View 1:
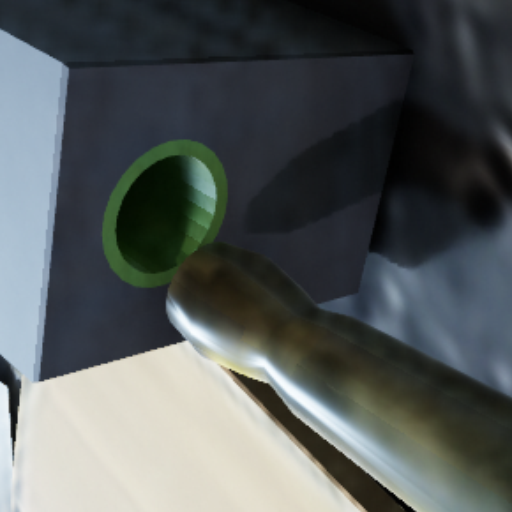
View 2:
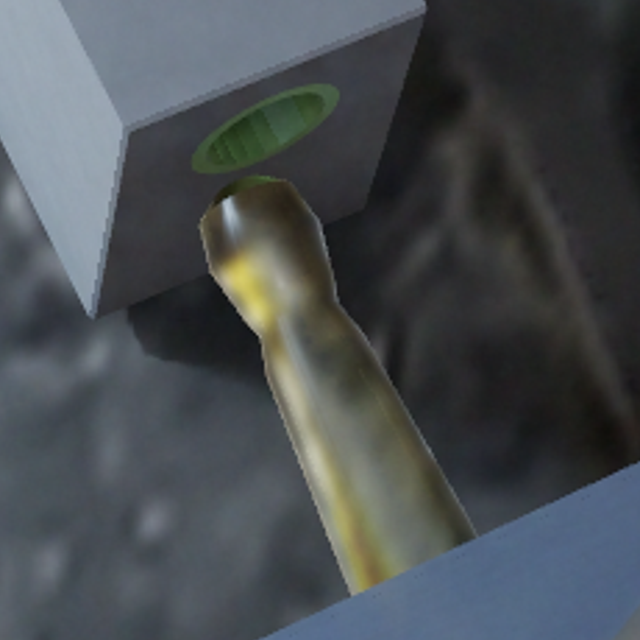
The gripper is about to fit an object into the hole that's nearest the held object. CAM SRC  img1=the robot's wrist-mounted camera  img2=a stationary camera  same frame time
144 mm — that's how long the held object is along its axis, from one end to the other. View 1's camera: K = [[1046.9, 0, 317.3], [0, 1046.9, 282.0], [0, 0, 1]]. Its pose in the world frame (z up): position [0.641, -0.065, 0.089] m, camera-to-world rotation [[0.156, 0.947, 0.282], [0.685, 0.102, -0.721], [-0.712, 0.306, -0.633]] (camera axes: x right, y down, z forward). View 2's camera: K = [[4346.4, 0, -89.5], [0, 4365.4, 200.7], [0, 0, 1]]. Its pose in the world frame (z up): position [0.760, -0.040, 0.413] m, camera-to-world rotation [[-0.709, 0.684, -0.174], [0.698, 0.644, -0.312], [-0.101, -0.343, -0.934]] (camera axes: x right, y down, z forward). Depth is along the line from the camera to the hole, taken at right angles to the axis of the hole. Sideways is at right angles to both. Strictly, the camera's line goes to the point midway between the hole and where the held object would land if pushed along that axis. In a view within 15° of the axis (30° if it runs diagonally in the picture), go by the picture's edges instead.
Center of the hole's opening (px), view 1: [167, 215]
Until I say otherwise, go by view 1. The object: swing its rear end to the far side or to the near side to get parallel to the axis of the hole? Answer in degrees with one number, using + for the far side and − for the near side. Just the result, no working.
-4.0
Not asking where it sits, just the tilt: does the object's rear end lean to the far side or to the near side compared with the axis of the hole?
Far side
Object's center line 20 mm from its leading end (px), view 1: [345, 380]
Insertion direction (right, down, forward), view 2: [-0.41, -0.84, 0.35]
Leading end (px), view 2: [238, 186]
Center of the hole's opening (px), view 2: [265, 129]
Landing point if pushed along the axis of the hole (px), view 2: [219, 149]
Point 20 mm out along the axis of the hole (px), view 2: [361, 313]
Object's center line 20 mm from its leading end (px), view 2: [325, 379]
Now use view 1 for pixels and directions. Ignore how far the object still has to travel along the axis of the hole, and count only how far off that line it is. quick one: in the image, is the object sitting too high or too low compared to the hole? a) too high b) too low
b
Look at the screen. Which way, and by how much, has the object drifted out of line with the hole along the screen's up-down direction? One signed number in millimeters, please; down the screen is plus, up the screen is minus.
+3.8 mm
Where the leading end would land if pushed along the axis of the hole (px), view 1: [163, 259]
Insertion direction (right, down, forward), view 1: [-0.70, -0.42, 0.58]
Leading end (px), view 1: [189, 277]
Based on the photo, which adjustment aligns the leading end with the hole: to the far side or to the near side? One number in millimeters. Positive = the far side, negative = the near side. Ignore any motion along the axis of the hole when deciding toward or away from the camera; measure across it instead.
-2.9
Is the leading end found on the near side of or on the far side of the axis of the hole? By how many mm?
Far side, 2.9 mm
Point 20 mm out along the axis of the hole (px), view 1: [313, 307]
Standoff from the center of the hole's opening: 4.1 mm
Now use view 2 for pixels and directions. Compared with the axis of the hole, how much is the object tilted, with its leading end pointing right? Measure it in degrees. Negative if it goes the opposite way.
3.0
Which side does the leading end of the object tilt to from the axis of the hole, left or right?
Right
